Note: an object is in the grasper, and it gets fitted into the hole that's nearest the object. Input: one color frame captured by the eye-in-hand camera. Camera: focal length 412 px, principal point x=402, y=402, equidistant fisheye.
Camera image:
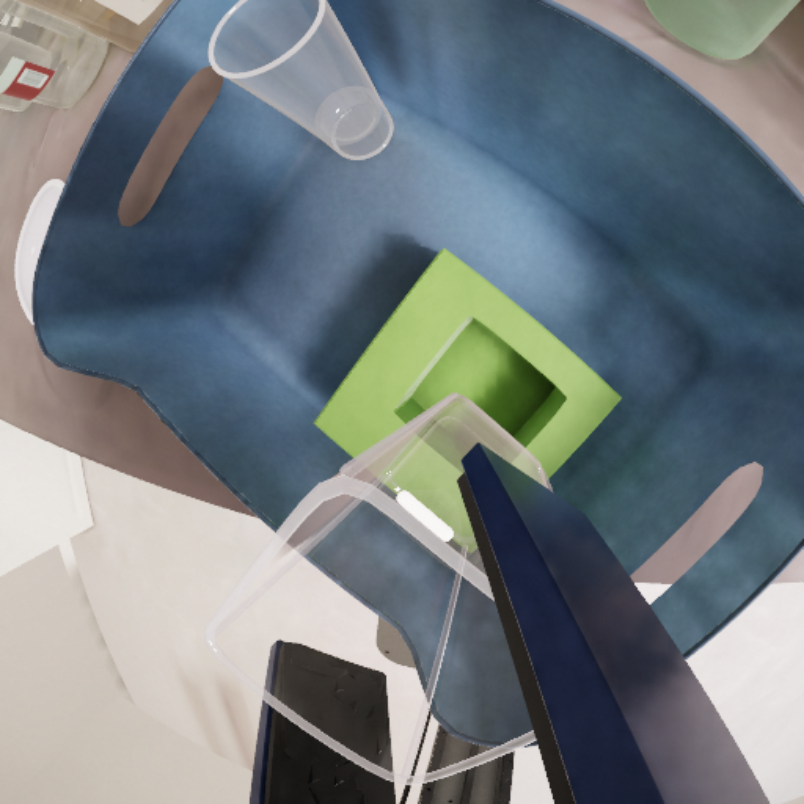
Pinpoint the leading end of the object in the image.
x=462, y=472
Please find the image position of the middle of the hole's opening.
x=478, y=405
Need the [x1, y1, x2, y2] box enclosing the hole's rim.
[389, 312, 570, 491]
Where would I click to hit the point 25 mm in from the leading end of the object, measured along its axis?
x=451, y=502
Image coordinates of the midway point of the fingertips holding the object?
x=412, y=602
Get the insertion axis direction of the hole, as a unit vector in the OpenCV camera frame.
[0.24, -0.19, 0.95]
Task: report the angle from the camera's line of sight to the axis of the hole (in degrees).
12
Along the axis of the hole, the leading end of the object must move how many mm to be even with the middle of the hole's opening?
Can't tell exactly when looking along the axis: roughly 4 to 19 mm. A side view would help.
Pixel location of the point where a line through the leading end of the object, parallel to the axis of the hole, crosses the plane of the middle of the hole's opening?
x=464, y=464
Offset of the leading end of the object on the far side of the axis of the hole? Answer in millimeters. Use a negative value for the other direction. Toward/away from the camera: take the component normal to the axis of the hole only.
21.7
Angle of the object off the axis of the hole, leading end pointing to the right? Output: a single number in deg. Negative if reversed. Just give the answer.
1
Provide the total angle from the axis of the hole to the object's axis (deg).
1
